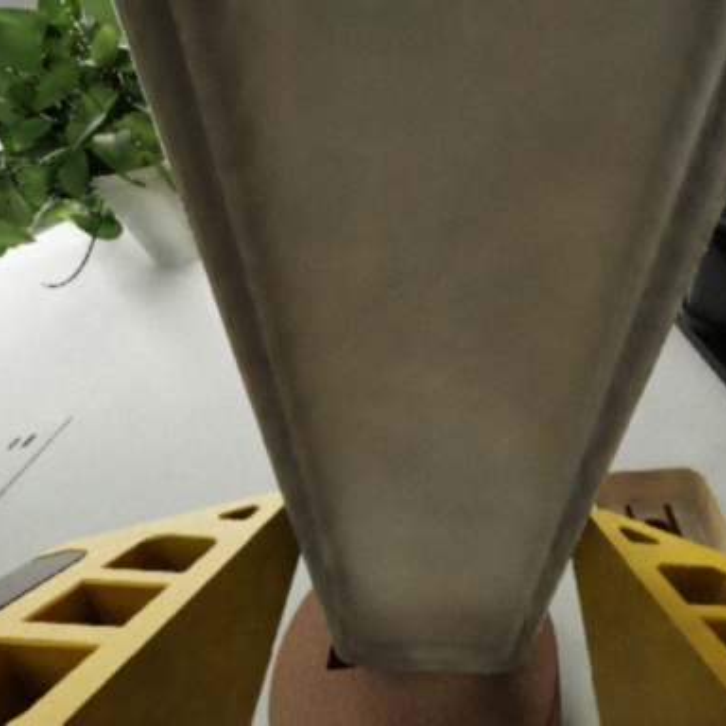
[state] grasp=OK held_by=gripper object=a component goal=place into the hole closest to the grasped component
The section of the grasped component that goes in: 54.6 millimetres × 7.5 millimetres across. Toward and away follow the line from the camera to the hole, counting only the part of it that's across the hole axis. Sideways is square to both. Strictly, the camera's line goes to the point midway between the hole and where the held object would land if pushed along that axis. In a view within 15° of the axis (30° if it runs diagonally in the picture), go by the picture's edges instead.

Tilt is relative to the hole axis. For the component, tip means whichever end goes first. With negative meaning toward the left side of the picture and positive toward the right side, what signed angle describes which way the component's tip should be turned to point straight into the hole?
+8°
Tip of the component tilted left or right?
Left
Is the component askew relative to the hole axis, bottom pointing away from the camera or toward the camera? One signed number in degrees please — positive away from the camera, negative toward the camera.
10
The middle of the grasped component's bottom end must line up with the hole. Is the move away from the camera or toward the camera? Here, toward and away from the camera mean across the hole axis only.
Away
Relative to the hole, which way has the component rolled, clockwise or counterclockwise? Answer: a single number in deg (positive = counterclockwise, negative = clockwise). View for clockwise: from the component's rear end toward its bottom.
-3
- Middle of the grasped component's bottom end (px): (431, 658)
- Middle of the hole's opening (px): (411, 647)
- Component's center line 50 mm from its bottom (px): (435, 586)
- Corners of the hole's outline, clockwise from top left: (331, 641), (494, 624), (497, 654), (325, 670)
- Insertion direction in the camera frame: [0.16, 0.80, 0.57]
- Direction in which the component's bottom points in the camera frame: [-0.04, 0.76, 0.65]
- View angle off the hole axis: 26°
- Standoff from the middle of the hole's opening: 4.8 mm
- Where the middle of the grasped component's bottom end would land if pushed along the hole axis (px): (434, 664)
